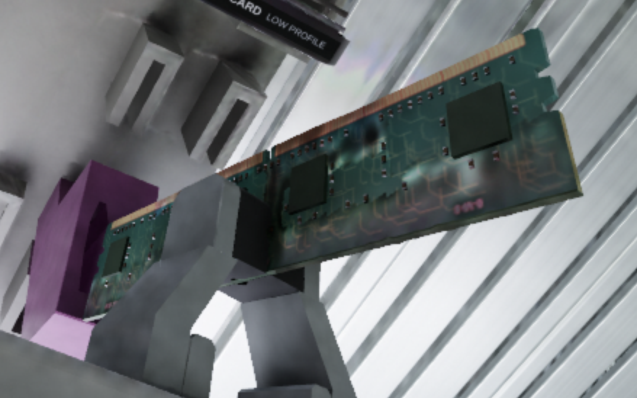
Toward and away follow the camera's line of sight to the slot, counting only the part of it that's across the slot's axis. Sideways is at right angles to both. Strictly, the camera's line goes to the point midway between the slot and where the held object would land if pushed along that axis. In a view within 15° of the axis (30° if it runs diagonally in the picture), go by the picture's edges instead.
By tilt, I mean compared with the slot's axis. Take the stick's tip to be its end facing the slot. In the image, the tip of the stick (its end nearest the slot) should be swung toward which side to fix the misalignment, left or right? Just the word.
right
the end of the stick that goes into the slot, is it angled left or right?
left
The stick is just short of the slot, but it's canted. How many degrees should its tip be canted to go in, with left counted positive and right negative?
-14°
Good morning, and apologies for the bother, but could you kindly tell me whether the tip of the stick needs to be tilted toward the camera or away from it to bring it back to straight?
Toward
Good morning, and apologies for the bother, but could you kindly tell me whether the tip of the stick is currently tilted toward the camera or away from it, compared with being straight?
Away
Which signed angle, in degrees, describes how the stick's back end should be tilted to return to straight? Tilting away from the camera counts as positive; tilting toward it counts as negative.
+6°
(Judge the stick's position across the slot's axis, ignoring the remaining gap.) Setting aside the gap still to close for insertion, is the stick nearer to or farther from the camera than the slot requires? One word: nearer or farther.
nearer
